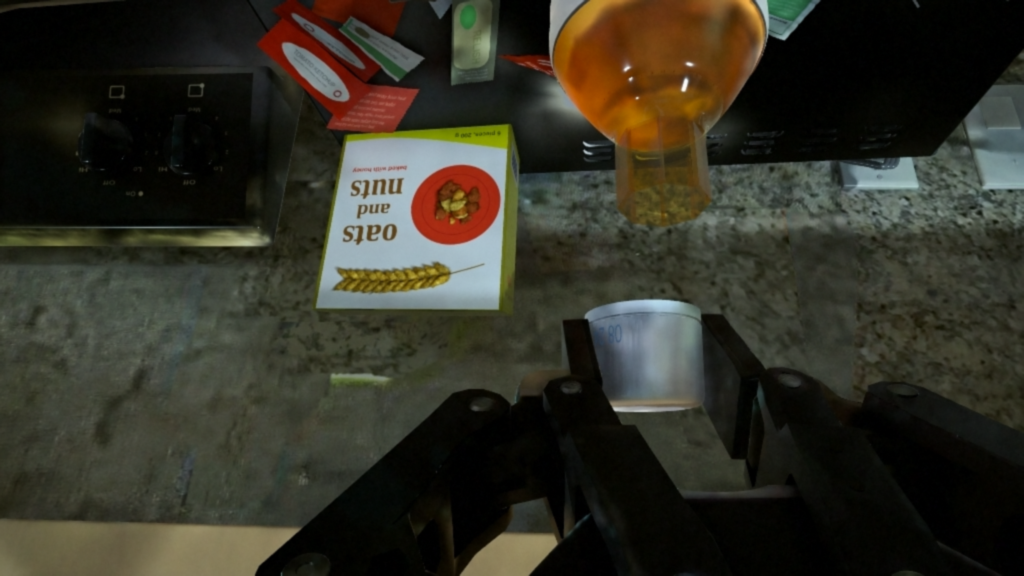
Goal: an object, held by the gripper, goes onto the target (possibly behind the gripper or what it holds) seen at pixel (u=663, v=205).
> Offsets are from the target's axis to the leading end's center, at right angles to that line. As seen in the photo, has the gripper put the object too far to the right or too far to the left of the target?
It has put it too far to the left.

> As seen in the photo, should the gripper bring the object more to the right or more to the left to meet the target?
It should bring it more to the right.

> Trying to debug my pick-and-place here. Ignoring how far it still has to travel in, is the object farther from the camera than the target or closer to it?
Farther

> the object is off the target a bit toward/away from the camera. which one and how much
away, 5.7 mm

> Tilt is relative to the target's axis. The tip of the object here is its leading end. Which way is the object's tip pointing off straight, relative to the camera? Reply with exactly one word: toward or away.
toward

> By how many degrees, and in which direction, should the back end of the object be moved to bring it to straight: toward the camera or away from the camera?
6°, toward the camera
